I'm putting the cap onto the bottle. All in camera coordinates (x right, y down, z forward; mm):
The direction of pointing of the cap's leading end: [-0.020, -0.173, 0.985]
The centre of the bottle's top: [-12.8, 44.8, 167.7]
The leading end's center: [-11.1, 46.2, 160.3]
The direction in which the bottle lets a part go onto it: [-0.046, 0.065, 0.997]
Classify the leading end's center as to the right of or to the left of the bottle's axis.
right
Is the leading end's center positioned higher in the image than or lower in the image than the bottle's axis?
lower
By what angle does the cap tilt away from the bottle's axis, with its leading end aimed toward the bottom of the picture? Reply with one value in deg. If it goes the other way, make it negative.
-14
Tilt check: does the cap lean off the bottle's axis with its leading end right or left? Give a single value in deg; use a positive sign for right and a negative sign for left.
1
